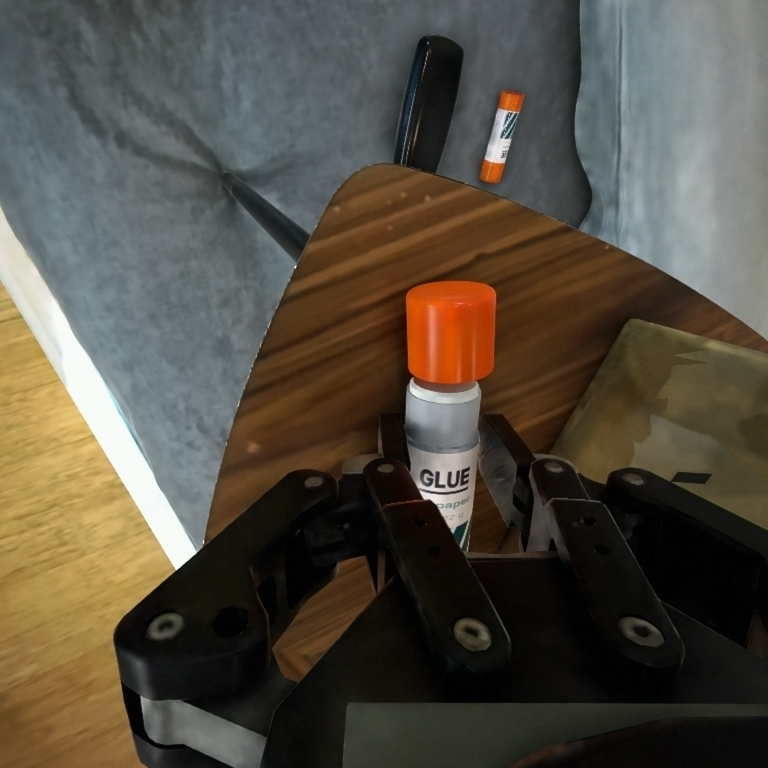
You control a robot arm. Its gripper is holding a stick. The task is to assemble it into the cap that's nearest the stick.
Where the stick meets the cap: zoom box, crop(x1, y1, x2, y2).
crop(310, 280, 530, 500)
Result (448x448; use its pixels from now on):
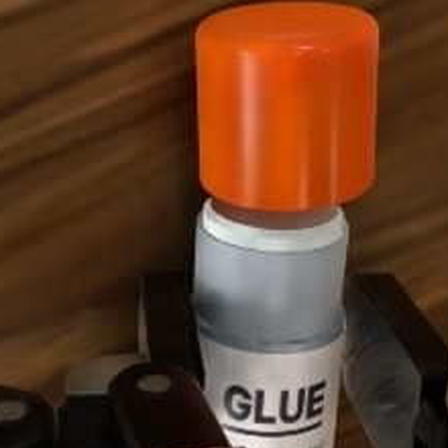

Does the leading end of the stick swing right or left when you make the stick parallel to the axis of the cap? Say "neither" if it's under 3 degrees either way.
left

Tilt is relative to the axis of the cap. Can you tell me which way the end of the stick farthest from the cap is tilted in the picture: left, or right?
Left

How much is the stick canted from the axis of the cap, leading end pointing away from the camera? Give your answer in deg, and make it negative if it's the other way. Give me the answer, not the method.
2
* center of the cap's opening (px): (286, 176)
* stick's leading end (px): (273, 204)
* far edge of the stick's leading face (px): (273, 179)
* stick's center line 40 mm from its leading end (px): (259, 415)
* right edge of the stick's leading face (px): (345, 208)
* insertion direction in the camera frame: [-0.06, -0.91, -0.40]
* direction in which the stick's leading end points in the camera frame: [0.02, -0.93, -0.38]

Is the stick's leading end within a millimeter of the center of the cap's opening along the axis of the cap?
no
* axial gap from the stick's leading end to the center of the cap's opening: 5 mm
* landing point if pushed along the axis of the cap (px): (273, 177)
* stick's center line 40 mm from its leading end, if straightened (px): (276, 411)
